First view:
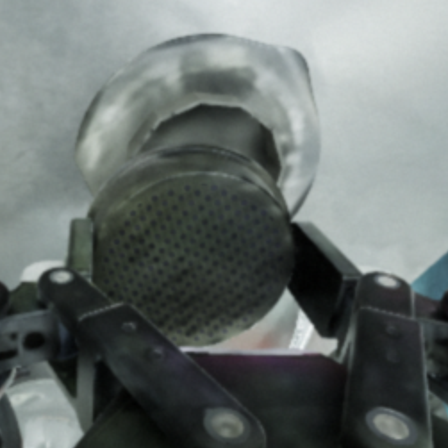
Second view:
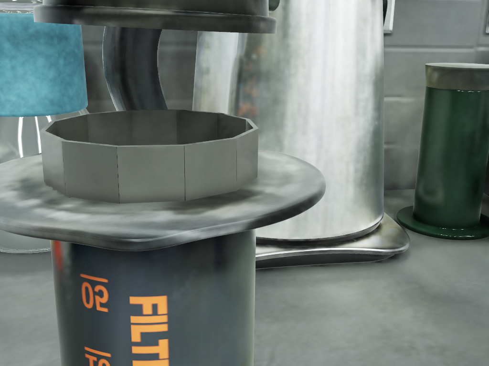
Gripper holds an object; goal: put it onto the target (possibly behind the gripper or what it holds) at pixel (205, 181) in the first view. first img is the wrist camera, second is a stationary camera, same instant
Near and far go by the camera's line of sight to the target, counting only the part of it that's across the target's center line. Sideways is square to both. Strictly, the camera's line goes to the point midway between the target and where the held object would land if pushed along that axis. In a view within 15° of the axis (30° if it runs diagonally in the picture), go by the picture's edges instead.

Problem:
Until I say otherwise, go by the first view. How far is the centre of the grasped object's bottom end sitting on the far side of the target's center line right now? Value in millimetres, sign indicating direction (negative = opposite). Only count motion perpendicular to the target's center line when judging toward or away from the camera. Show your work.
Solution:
The first view: leading end at (183, 243), target at (205, 181)
The second view: leading end at (159, 29), target at (152, 124)
Let g be the gap along the axis, d the offset away from the first view's camera, and s the offset to the right in the first view
s ≈ -17.8 mm
In the first view it looks 14.5 mm out along the axis: 0.43 g + 0.9 d + 0.1 s = 14.5
In the second view it looks 30.1 mm out along the axis: 0.99 g + 0.07 d - 0.16 s = 30.1
Solving: g = 27.2 mm, d = 5.1 mm
Final answer: 5.1
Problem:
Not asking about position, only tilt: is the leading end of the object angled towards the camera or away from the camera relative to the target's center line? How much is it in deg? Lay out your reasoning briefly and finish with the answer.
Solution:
If it were straight, the object would be seen about 31° from end-on
It's seen about 30° from end-on
Its tail end leans 31 - 30 = 1° towards the camera, so its leading end points away from the camera
Final answer: 1 degree away
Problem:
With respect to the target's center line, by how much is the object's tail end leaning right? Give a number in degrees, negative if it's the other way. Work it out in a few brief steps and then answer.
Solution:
Leading end at (183, 243)
10 mm back along its center line: (188, 257)
If it were straight, that would be at (189, 257)
The difference has a component of 0.5 px left
At about 2.96 px/mm, that's 0.5 / 2.96 = 0.2 mm
Its tail end leans asin(0.2 / 10) = 1° that way, so its leading end points right
Final answer: -1
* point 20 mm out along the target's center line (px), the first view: (218, 200)
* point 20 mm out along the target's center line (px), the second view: (150, 56)
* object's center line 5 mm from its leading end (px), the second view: (158, 12)
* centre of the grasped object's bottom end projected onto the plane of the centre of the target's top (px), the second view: (161, 115)
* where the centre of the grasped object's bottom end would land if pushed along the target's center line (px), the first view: (170, 212)
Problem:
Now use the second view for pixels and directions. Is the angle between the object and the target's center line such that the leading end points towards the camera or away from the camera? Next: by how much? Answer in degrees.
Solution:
0 degrees
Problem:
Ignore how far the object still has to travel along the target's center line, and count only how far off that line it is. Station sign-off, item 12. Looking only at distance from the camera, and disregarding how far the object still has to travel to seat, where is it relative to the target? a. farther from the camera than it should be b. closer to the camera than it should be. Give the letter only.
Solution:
a
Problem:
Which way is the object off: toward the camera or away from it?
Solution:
Away from the camera, 18.3 mm.
